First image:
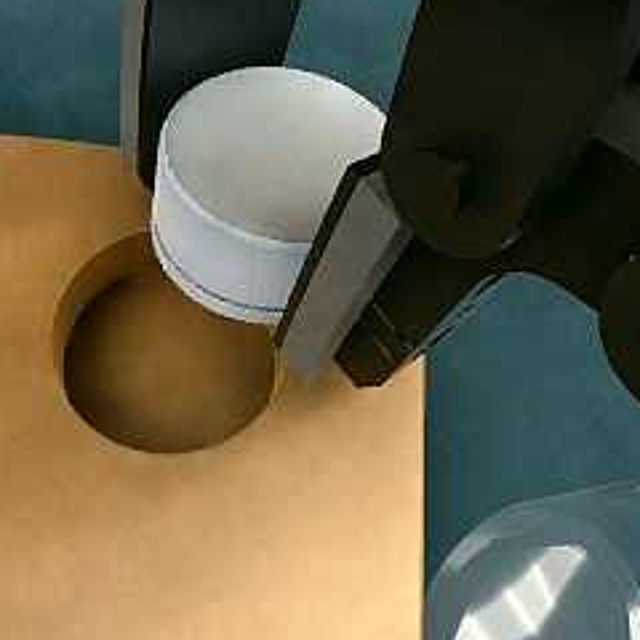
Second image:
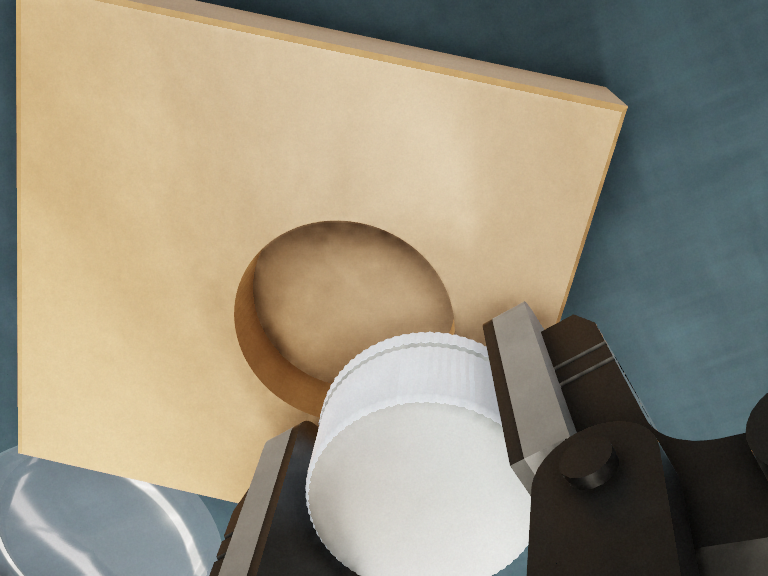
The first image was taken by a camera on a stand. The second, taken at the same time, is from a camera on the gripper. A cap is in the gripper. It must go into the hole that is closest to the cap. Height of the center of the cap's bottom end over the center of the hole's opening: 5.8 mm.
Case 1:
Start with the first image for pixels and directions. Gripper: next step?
Tilt the cap's tail end 4 degrees closer to the camera, pivoting on its leading end. Move the cap 9.9 mm left and 16.2 mm closer to the camera. Then guide it straight in.
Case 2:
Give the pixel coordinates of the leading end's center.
[264, 227]
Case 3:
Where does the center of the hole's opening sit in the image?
[170, 332]
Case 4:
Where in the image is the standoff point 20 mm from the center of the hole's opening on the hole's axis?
[175, 258]
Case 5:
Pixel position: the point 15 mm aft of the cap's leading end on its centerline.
[287, 155]
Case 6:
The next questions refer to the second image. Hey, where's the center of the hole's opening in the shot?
[342, 326]
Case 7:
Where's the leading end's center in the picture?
[427, 426]
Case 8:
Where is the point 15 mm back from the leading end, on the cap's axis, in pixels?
[429, 490]
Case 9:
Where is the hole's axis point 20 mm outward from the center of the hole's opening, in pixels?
[318, 393]
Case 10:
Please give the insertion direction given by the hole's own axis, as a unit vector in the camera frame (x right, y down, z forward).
[0.11, -0.38, 0.92]
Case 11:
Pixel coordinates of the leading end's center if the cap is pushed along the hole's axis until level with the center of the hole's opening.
[429, 406]
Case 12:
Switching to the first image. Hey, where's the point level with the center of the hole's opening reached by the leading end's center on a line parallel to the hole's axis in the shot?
[257, 248]
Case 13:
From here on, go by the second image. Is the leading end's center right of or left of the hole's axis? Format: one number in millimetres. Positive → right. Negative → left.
+15.8
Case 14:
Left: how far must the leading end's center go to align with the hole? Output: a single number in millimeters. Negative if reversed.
+15.8
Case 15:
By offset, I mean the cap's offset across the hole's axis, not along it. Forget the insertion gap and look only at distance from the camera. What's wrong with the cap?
Too far from the camera.
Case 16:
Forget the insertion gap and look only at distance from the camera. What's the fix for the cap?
Move it toward the camera.
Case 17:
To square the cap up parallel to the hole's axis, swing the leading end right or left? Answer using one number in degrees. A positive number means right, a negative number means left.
+4
